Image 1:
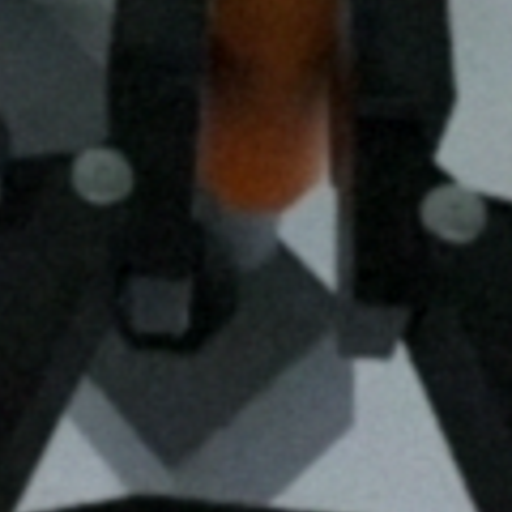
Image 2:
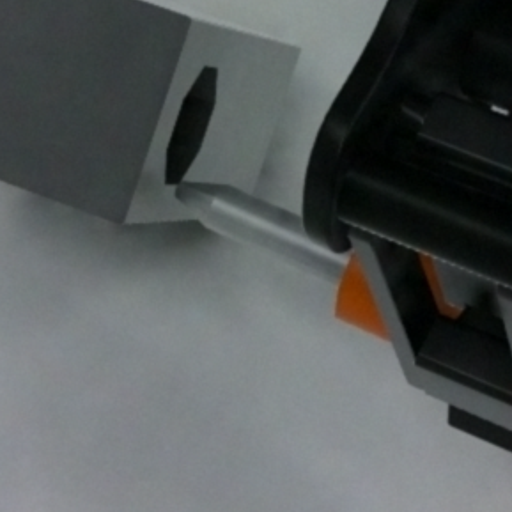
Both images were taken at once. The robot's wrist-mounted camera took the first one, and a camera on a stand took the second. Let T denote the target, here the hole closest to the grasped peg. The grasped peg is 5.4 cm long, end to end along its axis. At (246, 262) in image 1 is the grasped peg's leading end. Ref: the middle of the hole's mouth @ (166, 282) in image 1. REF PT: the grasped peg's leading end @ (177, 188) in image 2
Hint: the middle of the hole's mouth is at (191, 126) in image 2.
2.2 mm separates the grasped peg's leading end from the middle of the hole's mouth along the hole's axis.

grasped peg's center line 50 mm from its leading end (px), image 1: (270, 22)
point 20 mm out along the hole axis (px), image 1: (150, 201)
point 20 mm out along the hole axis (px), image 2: (333, 176)
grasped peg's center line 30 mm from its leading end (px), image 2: (387, 281)
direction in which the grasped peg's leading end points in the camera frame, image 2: [-0.86, -0.39, 0.32]
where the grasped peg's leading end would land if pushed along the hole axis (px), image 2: (161, 182)
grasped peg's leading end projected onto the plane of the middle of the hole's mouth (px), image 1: (247, 270)
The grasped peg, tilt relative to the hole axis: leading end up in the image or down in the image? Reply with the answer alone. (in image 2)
up
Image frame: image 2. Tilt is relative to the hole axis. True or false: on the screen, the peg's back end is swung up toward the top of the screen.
False
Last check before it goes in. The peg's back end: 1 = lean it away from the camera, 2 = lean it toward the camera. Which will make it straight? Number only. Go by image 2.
1
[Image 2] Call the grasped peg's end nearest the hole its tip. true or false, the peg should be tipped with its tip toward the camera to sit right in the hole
true
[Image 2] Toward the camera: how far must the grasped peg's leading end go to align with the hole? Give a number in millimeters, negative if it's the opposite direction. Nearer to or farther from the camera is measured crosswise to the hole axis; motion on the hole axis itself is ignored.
-4.5
